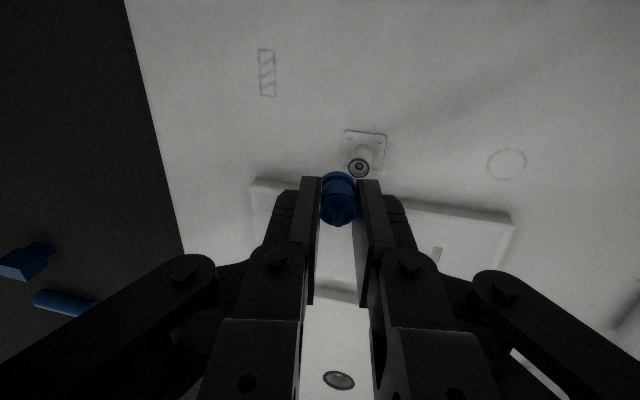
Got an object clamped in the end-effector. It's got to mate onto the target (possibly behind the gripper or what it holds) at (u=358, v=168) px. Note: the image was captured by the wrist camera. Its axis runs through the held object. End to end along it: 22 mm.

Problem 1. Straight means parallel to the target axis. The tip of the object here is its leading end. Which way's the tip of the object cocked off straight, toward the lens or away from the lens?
Away

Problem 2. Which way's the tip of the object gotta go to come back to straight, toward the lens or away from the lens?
Toward

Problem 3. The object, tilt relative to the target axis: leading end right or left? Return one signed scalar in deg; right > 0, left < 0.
-10.3

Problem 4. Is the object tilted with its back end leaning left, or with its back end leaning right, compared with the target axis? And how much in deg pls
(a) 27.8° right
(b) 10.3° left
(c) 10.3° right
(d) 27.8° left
c

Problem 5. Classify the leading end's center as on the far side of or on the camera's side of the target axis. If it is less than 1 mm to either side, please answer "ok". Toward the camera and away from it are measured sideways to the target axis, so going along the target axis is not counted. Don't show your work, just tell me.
Far side

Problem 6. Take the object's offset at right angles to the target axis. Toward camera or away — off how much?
5.4 mm away from the camera.

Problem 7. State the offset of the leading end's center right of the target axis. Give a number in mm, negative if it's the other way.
-5.5

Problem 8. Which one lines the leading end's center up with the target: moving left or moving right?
Right
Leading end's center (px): (336, 188)
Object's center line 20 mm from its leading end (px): (337, 218)
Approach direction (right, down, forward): [0.22, -0.52, 0.83]
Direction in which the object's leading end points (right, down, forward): [0.04, -0.52, 0.85]
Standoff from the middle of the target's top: 9.7 mm
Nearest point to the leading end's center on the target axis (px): (355, 180)
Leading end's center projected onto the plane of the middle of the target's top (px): (341, 176)
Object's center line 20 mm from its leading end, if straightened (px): (325, 218)
